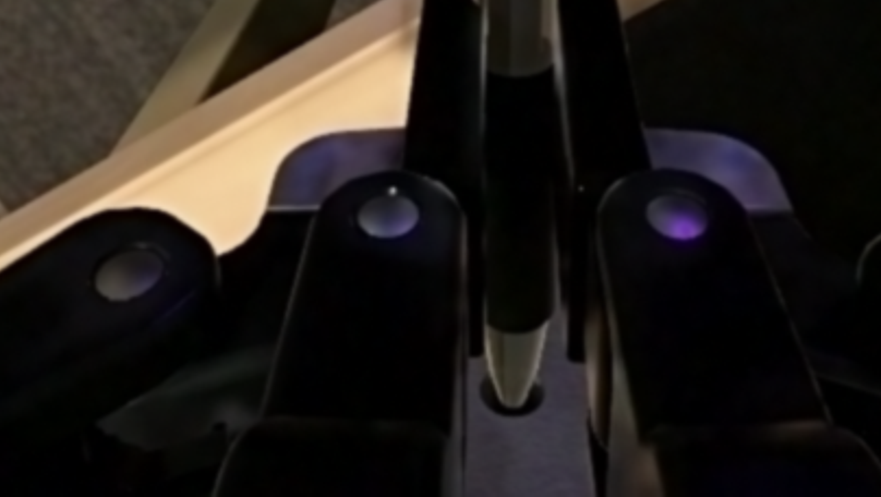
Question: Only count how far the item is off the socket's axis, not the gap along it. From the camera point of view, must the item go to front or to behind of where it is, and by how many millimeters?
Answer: To behind, 8.4 mm

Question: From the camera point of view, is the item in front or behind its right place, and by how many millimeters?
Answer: In front, 8.4 mm

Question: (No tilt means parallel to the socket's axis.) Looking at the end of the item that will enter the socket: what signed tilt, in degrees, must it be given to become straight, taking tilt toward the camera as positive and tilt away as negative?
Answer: 6.2°

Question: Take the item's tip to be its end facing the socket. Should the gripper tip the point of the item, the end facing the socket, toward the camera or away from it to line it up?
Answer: Toward the camera
